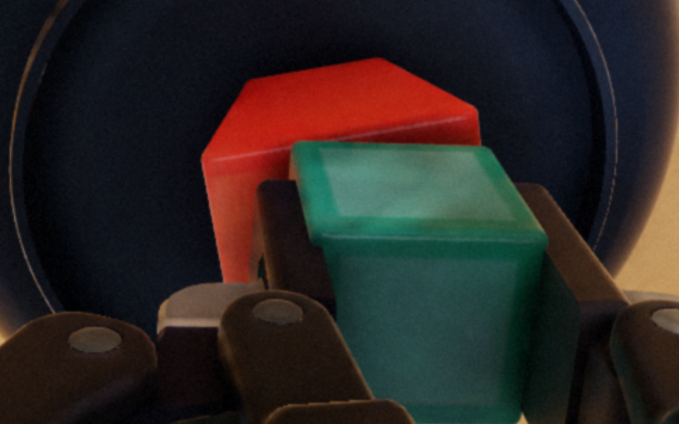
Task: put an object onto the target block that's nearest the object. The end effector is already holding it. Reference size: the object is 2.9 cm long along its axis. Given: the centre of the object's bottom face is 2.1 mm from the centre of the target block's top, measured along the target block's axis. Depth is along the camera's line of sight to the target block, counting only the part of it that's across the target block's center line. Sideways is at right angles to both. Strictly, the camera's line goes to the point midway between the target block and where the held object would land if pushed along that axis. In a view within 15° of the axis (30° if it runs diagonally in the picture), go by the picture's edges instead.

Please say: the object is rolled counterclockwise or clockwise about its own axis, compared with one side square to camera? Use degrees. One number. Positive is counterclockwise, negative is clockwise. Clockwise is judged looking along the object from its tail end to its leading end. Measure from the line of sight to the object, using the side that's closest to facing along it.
-24
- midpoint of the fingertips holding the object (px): (389,242)
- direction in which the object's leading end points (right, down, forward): [-0.05, -0.35, 0.93]
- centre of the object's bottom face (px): (382,229)

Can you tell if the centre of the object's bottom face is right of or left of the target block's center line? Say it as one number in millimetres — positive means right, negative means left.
+4.7

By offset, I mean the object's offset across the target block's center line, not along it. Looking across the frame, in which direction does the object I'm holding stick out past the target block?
To the right.
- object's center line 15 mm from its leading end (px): (401,278)
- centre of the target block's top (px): (356,252)
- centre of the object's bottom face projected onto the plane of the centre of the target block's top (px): (380,223)
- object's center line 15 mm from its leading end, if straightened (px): (402,278)
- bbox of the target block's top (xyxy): [200, 107, 501, 385]

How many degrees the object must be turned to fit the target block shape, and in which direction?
12° counterclockwise

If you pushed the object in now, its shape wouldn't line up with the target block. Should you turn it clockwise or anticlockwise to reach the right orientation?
Turn it anticlockwise.

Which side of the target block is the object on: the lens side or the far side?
the lens side

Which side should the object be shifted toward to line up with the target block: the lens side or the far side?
the far side
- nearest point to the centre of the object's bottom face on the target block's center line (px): (358,258)
